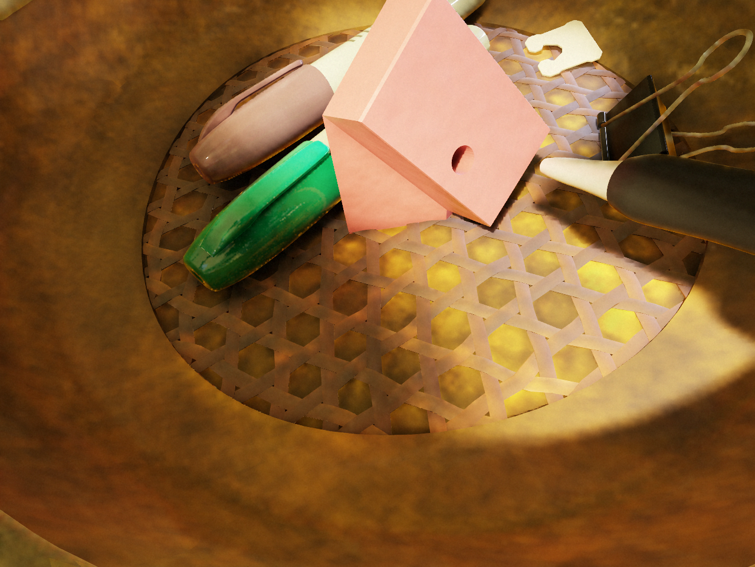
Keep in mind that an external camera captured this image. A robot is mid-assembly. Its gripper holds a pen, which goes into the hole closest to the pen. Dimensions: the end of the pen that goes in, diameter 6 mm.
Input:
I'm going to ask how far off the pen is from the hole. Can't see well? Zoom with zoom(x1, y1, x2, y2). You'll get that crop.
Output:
zoom(380, 10, 690, 320)
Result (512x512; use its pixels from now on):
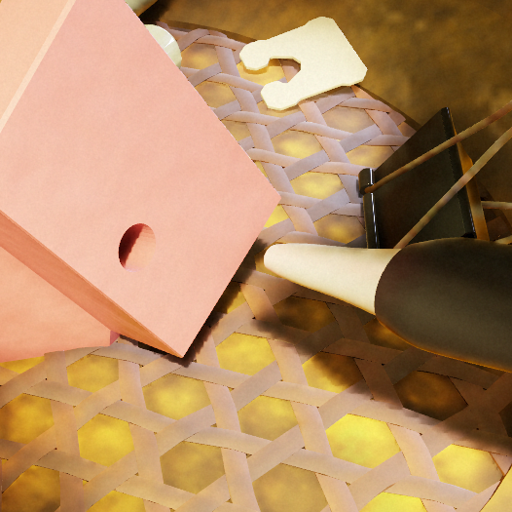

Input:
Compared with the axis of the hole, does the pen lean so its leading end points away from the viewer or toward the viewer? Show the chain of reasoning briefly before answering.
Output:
Leading end at [271, 256]
20 mm back along its center line: [428, 291]
If it were straight, that would be at [432, 288]
The difference has a component of 3.0 px toward the viewer
At about 5.52 px/mm, that's 3.0 / 5.52 = 0.5 mm
Its tail end leans asin(0.5 / 20) = 1° that way, so its leading end points away from the viewer
Answer: Away

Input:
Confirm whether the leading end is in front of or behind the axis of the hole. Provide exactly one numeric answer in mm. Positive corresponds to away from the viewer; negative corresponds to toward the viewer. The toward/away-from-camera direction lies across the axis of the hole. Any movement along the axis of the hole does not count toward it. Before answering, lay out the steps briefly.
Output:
Leading end at [271, 256], hole at [137, 248]
Gap along the axis ≈ 19.7 mm
Pushed straight in, it lands at [161, 235]
Its miss has a component of 20.5 px away from the viewer
Scale that way ≈ 5.31 px/mm
Offset = 20.5 / 5.31 = 3.9 mm
Answer: 3.9
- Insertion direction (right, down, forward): [-0.48, -0.38, 0.79]
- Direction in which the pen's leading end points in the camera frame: [-0.46, -0.39, 0.80]
